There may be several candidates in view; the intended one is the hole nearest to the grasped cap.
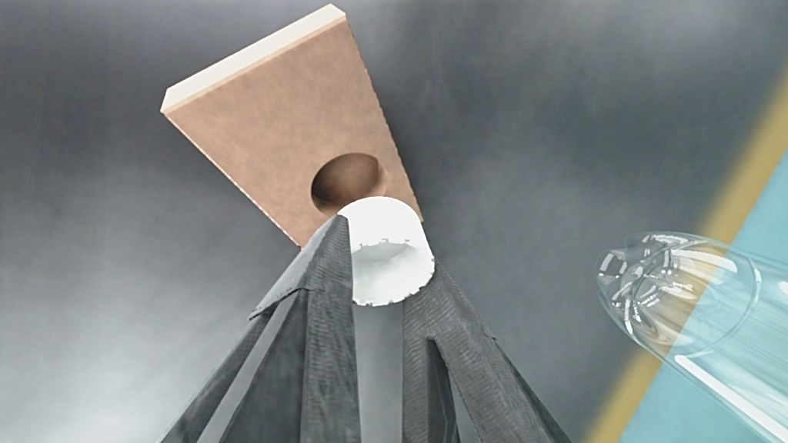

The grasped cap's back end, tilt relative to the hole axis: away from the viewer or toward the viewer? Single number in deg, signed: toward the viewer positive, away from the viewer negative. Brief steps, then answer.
Leading end at [374, 231]
10 mm back along its center line: [378, 254]
If it were straight, that would be at [385, 253]
The difference has a component of 1.5 px toward the viewer
At about 1.98 px/mm, that's 1.5 / 1.98 = 0.8 mm
Its back end leans asin(0.8 / 10) = 5° that way, so its leading end points away from the viewer
Final answer: 5
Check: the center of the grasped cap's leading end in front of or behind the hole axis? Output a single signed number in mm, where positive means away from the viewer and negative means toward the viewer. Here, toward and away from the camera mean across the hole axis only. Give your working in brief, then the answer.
Leading end at [374, 231], hole at [350, 188]
Gap along the axis ≈ 27.2 mm
Pushed straight in, it lands at [350, 184]
Its miss has a component of 3.8 px toward the viewer
Scale that way ≈ 2.02 px/mm
Offset = 3.8 / 2.02 = 1.9 mm
Final answer: -1.9
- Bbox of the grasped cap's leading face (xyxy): [328, 195, 418, 260]
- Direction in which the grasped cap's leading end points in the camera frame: [-0.17, -0.68, 0.71]
